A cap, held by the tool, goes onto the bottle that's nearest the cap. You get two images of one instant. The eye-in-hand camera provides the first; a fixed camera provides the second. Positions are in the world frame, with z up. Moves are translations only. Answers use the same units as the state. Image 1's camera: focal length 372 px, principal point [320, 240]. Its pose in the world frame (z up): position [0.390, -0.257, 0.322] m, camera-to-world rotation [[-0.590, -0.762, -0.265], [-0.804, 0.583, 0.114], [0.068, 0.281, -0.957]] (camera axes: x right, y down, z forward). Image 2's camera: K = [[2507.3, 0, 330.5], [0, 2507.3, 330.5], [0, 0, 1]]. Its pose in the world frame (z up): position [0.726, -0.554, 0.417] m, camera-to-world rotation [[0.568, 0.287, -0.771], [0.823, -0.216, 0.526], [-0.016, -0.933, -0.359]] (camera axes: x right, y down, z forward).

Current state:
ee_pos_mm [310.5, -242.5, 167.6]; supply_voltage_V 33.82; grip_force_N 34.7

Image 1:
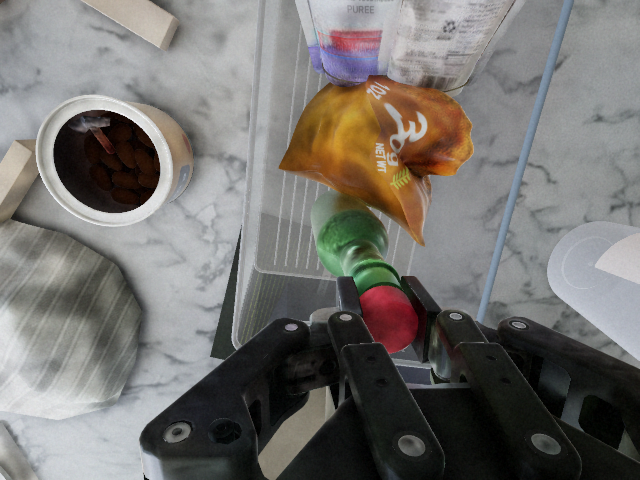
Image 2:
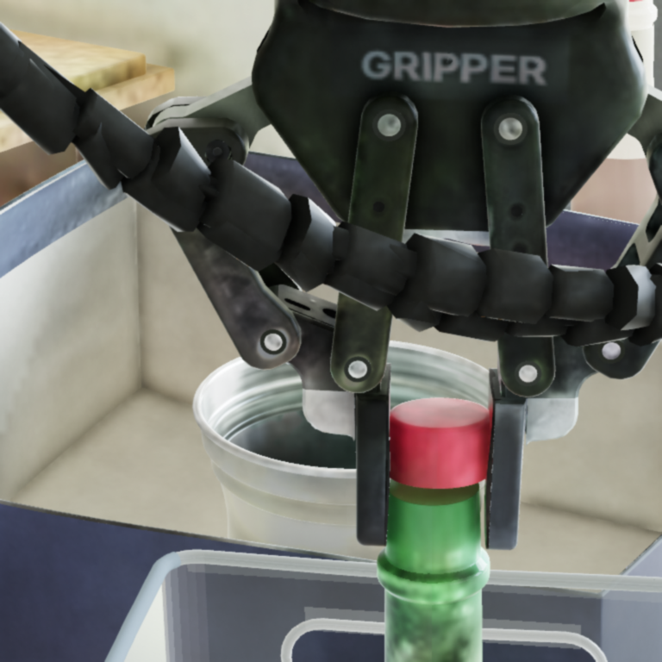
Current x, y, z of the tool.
[310.5, -242.5, 167.6]
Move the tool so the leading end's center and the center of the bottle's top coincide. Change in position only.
[0.2, -1.7, -3.2]
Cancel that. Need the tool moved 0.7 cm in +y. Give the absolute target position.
[310.5, -235.5, 167.6]
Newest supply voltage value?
33.82 V
